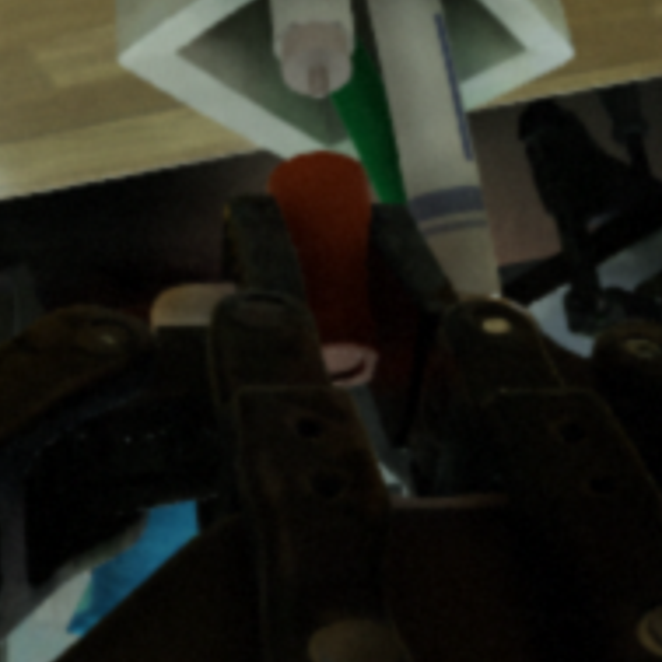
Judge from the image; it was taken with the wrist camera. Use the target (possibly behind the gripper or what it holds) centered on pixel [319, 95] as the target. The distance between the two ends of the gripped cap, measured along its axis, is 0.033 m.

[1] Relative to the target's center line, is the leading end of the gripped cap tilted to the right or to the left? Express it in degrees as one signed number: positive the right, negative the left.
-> 0

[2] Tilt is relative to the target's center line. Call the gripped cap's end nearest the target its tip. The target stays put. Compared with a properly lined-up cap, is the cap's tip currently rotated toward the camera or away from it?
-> The tip is rotated 7° away from the camera.

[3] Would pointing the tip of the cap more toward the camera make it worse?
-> No

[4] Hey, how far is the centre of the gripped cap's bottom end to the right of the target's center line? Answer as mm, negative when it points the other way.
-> -2.1

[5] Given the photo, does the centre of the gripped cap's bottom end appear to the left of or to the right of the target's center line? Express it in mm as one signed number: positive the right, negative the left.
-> -2.1

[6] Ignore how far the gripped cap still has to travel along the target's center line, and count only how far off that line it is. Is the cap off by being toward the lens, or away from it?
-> Toward the lens, 3.6 mm.

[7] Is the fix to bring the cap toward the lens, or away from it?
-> Away from the lens, 3.6 mm.

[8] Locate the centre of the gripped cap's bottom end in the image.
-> (317, 181)

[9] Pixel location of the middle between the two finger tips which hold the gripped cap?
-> (314, 255)

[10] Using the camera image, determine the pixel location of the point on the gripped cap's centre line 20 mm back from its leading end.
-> (328, 289)

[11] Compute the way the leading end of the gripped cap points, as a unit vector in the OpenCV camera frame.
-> [0.02, -0.80, 0.60]

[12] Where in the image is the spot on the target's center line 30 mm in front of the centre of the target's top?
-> (339, 254)

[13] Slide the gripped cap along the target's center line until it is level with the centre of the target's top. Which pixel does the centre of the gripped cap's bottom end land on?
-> (305, 84)
